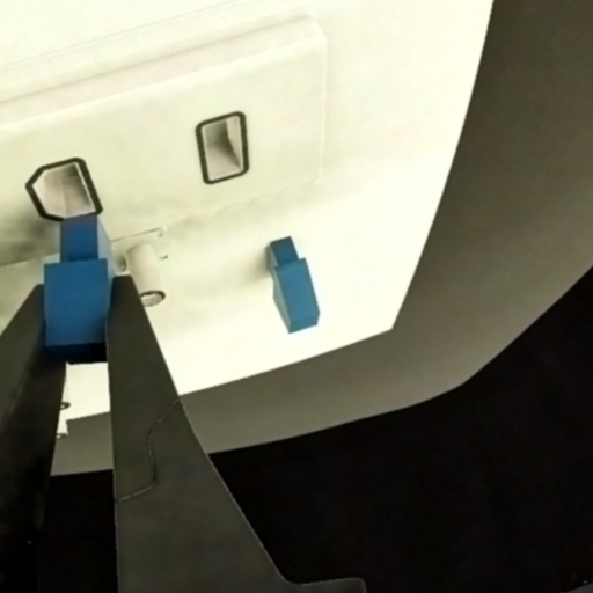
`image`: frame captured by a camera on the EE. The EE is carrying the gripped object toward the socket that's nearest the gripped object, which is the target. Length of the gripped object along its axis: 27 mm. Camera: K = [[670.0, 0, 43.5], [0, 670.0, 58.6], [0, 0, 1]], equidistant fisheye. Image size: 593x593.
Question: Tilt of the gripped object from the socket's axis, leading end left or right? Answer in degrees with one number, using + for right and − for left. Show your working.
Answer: Leading end at (85, 230)
20 mm back along its center line: (88, 322)
If it were straight, that would be at (100, 314)
The difference has a component of 13.6 px left
At about 5.14 px/mm, that's 13.6 / 5.14 = 2.6 mm
Its tail end leans asin(2.6 / 20) = 7° that way, so its leading end points right
Final answer: 7

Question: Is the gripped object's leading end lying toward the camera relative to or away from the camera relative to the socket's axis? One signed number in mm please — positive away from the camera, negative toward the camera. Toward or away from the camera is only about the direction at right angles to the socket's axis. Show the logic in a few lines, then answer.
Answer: Leading end at (85, 230), socket at (63, 194)
Gap along the axis ≈ 12.3 mm
Pushed straight in, it lands at (77, 185)
Its miss has a component of 6.4 px toward the camera
Scale that way ≈ 2.7 px/mm
Offset = 6.4 / 2.7 = 2.4 mm
Final answer: -2.4

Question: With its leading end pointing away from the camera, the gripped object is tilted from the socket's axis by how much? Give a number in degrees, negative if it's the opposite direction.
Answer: -12
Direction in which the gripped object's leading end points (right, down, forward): [0.00, -0.80, 0.60]
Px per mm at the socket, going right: 4.5
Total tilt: 14°
